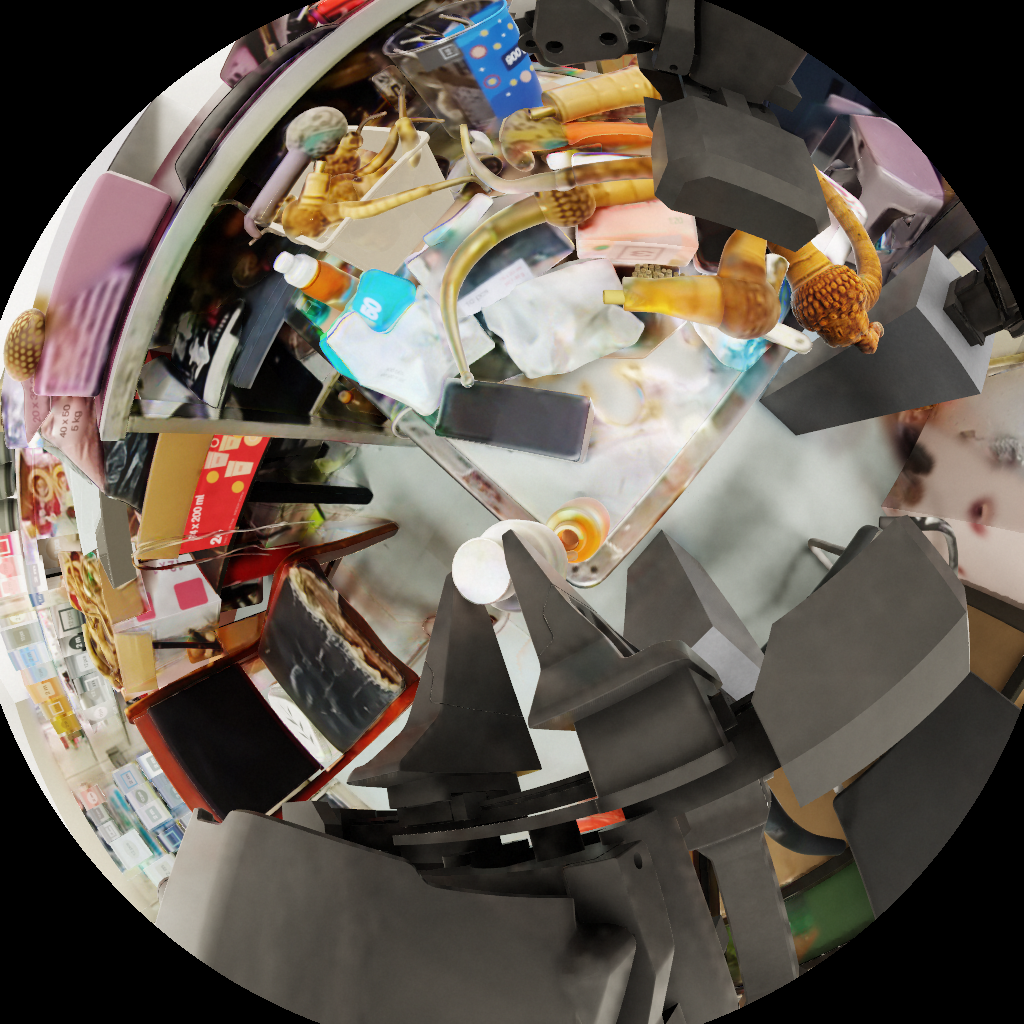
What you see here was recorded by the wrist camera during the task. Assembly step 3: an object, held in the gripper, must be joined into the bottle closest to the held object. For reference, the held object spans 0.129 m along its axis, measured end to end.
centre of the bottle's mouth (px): (567, 540)
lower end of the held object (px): (573, 555)
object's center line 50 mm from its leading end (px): (549, 559)
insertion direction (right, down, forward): [0.31, -0.10, 0.95]
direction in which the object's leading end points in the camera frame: [0.40, 0.07, 0.91]
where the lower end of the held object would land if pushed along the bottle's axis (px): (574, 554)
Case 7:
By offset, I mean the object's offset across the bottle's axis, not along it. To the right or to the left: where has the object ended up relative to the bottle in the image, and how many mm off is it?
To the right, 5.0 mm
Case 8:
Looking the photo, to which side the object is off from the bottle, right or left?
Right
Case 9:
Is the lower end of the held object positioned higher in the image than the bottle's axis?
no
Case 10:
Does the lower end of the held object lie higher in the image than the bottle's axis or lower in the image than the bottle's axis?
lower
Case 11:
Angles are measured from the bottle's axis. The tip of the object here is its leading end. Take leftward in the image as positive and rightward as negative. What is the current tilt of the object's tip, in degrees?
-6°
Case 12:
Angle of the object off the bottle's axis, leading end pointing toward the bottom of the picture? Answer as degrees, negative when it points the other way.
+9
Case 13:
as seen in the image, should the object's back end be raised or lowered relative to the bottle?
it should be lowered.
